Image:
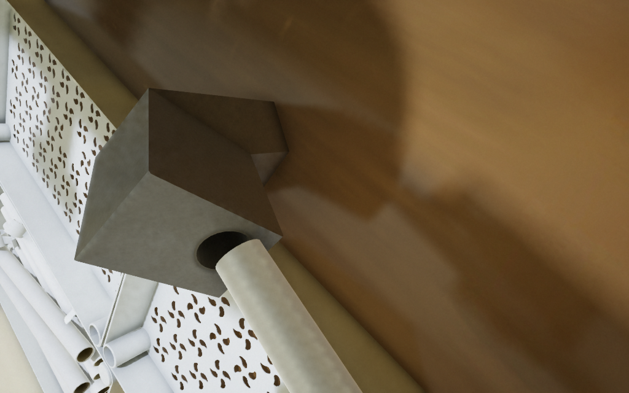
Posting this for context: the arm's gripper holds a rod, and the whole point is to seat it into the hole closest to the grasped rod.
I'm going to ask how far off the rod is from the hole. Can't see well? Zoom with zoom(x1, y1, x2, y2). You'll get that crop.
zoom(140, 183, 350, 393)
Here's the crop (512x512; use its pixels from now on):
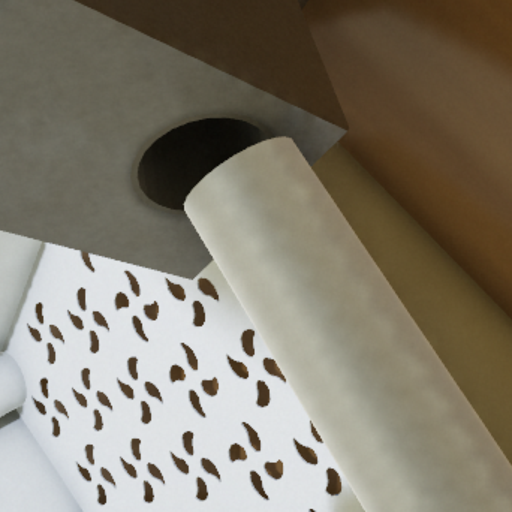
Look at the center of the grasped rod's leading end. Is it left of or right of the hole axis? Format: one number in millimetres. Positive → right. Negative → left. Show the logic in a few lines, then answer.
Leading end at (240, 175), hole at (207, 166)
Gap along the axis ≈ 4.8 mm
Pushed straight in, it lands at (234, 150)
Its miss has a component of 30.0 px right
Scale that way ≈ 7.26 px/mm
Offset = 30.0 / 7.26 = 4.1 mm
So: 4.1
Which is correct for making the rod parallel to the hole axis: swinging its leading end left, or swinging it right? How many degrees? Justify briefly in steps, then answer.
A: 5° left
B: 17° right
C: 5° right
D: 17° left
Leading end at (240, 175)
30 mm back along its center line: (361, 364)
If it were straight, that would be at (290, 371)
The difference has a component of 75.1 px right
At about 8.53 px/mm, that's 75.1 / 8.53 = 8.8 mm
Its back end leans asin(8.8 / 30) = 17° that way, so its leading end points left
So: B
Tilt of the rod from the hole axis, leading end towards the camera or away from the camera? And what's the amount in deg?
towards, 22°
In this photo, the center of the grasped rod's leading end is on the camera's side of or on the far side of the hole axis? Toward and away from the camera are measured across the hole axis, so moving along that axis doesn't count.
camera's side
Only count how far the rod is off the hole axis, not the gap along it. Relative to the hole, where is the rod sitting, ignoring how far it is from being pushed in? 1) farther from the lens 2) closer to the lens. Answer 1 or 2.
2
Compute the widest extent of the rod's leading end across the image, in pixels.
129 px
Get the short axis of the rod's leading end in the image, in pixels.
39 px
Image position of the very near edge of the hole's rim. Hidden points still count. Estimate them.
(195, 120)
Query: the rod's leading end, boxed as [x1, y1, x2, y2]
[183, 136, 293, 213]
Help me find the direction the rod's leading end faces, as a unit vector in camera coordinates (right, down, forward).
[-0.58, -0.75, 0.32]
